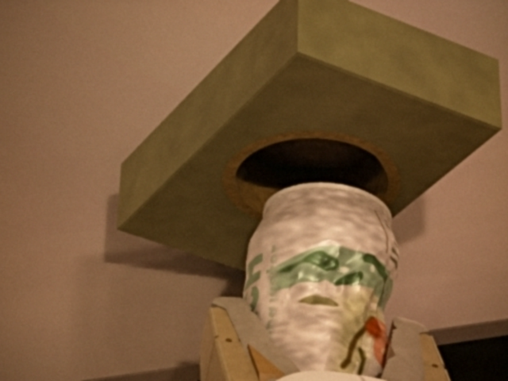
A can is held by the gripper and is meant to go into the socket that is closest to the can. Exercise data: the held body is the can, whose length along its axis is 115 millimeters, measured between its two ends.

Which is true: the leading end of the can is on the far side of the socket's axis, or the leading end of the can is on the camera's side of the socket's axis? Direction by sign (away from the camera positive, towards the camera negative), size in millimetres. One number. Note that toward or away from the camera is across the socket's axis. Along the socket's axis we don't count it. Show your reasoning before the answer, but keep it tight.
Leading end at (327, 214), socket at (312, 182)
Gap along the axis ≈ 10.5 mm
Pushed straight in, it lands at (327, 194)
Its miss has a component of 11.8 px away from the camera
Scale that way ≈ 1.29 px/mm
Offset = 11.8 / 1.29 = 9.1 mm
Answer: +9.1
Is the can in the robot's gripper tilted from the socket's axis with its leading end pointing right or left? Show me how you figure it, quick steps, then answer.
Leading end at (327, 214)
50 mm back along its center line: (319, 319)
If it were straight, that would be at (327, 317)
The difference has a component of 7.6 px left
At about 2.42 px/mm, that's 7.6 / 2.42 = 3.1 mm
Its tail end leans asin(3.1 / 50) = 4° that way, so its leading end points right
Answer: right
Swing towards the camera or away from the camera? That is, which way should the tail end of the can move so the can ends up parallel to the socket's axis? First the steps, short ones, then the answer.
If it were straight, the can would be seen about 57° from end-on
It's seen about 60° from end-on
Its tail end leans 60 - 57 = 3° away from the camera, so its leading end points towards the camera
Answer: towards
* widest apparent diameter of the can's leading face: 128 px
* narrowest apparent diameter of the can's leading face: 64 px
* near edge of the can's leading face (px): (327, 181)
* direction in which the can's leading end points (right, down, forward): [0.08, -0.86, 0.51]
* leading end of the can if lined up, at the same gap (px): (312, 203)
